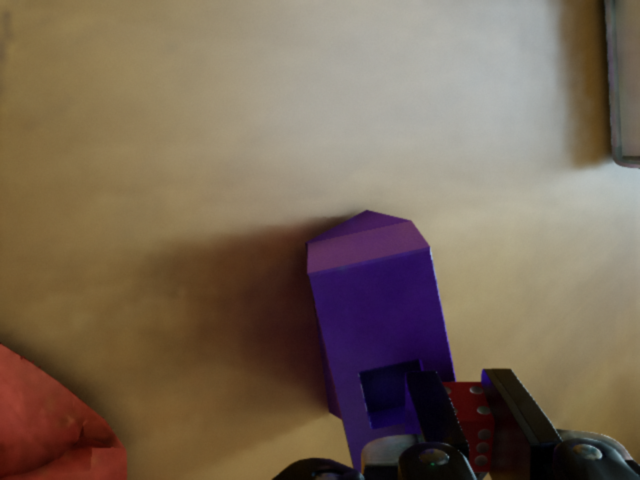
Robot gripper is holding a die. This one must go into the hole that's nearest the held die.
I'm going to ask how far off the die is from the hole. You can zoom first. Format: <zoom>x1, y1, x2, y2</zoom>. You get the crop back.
<zoom>330, 200, 610, 480</zoom>
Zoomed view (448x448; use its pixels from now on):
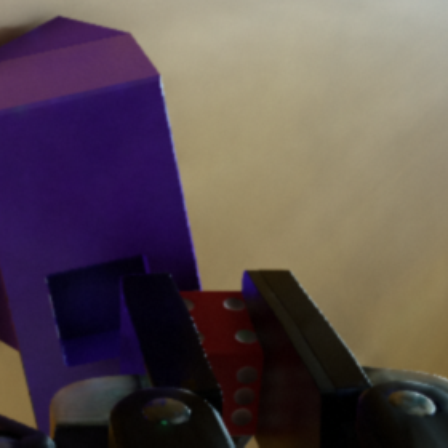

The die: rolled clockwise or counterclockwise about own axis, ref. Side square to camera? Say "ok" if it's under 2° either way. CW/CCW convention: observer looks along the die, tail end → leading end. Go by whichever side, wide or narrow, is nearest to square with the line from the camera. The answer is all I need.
clockwise

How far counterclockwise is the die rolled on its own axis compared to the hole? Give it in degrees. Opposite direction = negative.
-13

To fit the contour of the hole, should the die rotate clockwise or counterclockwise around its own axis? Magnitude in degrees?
13° counterclockwise

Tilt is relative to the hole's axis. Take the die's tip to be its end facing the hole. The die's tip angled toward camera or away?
toward

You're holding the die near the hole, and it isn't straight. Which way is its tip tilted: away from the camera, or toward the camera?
toward

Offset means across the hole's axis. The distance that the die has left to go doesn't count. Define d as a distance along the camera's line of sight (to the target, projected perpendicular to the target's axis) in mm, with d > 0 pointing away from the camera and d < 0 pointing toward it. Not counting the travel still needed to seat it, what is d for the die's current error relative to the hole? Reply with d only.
5.7

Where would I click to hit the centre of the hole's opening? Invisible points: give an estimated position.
[105, 311]

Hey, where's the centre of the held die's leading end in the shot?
[197, 329]

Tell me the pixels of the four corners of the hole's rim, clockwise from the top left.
[44, 275], [146, 253], [165, 346], [65, 368]

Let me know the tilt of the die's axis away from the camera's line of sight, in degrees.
39

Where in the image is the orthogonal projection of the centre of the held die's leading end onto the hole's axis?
[108, 322]

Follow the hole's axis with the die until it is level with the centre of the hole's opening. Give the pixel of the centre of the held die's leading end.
[192, 318]
